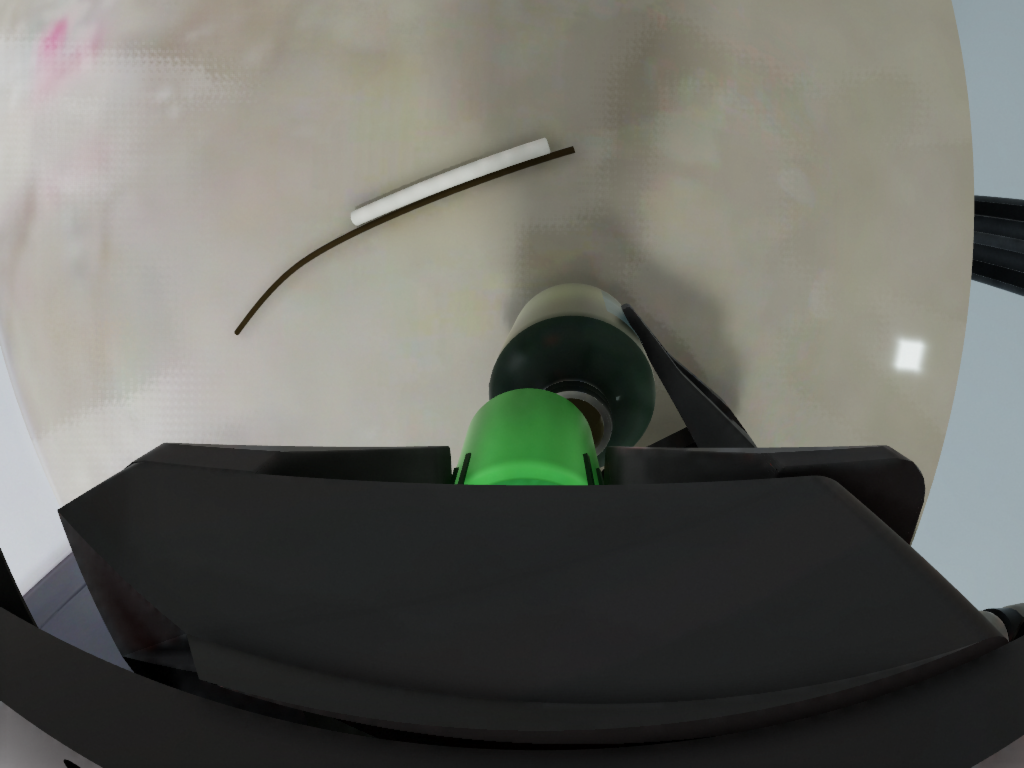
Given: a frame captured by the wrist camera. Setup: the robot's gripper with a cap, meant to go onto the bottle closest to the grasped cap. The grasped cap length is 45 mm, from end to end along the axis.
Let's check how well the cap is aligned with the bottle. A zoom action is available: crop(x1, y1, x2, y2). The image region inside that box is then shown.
crop(360, 320, 660, 620)
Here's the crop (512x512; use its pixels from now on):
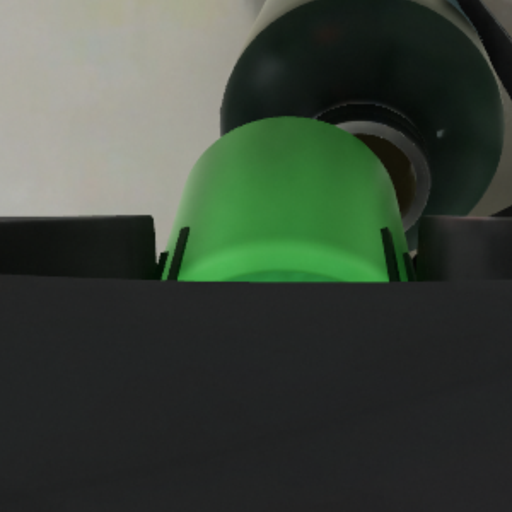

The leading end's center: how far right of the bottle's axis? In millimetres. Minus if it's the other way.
-11.7

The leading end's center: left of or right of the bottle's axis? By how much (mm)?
Left, 11.7 mm

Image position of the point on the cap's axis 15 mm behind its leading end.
(287, 263)

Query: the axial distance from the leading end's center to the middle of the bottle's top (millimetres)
12.3 mm

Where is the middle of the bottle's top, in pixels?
(359, 188)

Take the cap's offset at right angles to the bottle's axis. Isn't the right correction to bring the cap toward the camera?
Yes

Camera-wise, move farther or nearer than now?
Nearer

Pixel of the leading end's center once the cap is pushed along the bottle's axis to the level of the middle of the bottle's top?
(295, 186)

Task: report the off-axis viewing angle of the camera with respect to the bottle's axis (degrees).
26 deg

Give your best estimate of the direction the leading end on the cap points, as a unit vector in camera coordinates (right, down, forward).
[0.05, -0.34, 0.94]

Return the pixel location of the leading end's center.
(288, 217)

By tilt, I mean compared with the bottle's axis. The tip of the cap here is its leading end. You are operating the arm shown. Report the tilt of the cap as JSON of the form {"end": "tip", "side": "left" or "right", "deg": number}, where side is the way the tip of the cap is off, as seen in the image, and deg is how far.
{"end": "tip", "side": "left", "deg": 5}

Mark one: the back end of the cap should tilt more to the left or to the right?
left
